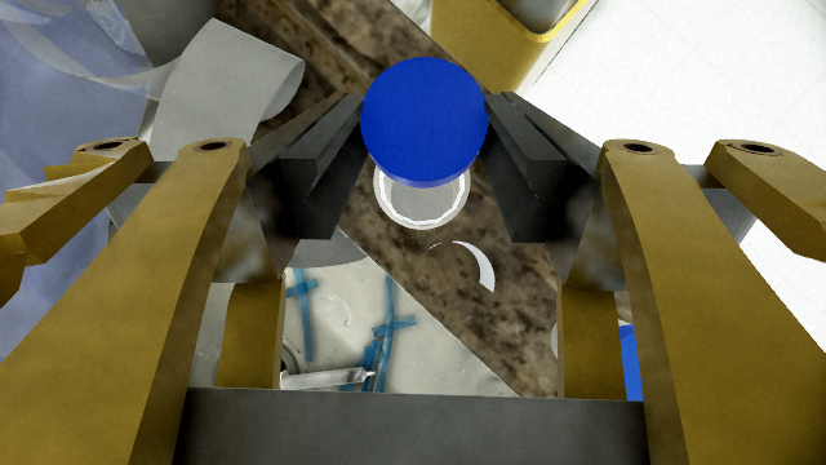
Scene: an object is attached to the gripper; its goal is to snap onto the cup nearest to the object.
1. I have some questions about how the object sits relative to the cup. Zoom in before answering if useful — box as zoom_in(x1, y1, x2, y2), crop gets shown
zoom_in(320, 20, 580, 280)
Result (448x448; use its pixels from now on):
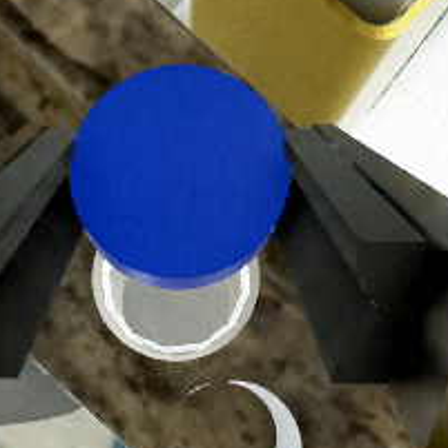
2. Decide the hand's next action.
Tilt the object's rear end 4° toward the bottom of the picture, pivoting on its leading end. Shift the object 16.2 mm toward the bottom of the picture. Then slide it straight on.
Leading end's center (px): (179, 189)
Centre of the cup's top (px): (175, 278)
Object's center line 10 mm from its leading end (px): (179, 169)
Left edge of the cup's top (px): (100, 279)
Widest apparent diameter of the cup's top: 150 px
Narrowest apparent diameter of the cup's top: 145 px
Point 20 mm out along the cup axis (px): (176, 264)
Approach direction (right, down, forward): [0.02, 0.00, 1.00]
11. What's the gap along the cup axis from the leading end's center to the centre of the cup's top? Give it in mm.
Can't tell exactly when looking along the axis: roughly 11 to 27 mm. A look from the side would settle it.
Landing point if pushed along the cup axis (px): (178, 217)
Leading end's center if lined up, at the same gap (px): (176, 261)
